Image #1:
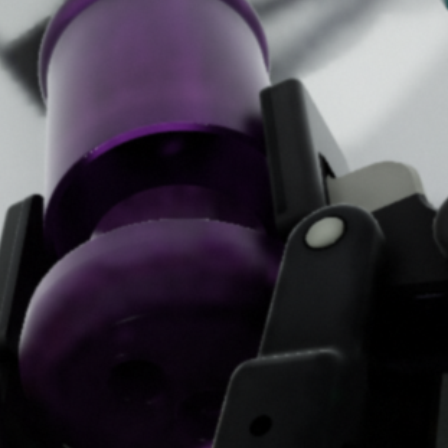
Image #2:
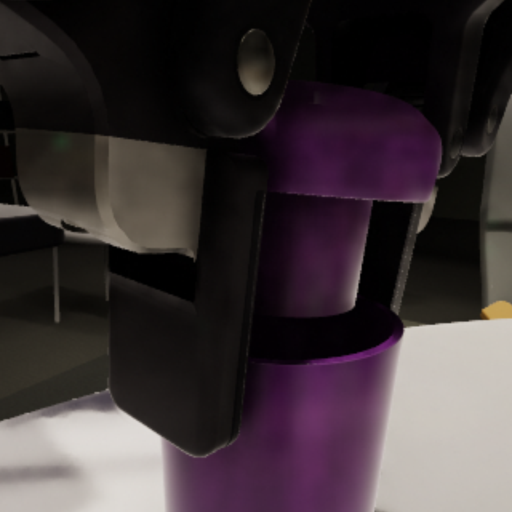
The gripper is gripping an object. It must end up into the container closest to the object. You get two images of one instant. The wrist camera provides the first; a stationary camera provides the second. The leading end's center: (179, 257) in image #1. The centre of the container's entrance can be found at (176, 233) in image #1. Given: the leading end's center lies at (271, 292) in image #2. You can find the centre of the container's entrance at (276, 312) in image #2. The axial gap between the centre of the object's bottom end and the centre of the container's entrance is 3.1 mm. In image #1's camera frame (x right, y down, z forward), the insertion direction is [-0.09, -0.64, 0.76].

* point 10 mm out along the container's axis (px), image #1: (182, 275)
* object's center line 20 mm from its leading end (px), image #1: (181, 348)
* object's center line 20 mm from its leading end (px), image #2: (284, 171)
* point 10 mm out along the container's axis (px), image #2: (279, 255)
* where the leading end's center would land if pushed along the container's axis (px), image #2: (270, 308)
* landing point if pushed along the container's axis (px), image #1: (177, 244)

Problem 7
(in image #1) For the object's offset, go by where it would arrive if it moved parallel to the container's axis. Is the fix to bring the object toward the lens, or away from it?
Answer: Toward the lens, 2.3 mm.

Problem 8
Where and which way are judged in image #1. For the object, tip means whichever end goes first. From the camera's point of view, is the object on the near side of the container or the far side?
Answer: The far side.

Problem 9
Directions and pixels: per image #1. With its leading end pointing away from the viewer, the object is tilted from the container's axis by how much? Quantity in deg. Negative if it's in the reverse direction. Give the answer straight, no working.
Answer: 0

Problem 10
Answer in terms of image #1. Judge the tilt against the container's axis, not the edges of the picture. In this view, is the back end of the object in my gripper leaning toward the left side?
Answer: Yes

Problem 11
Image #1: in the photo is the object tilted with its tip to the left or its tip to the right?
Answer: right

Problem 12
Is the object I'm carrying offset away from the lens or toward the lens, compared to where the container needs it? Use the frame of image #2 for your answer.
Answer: It's offset away from the lens.
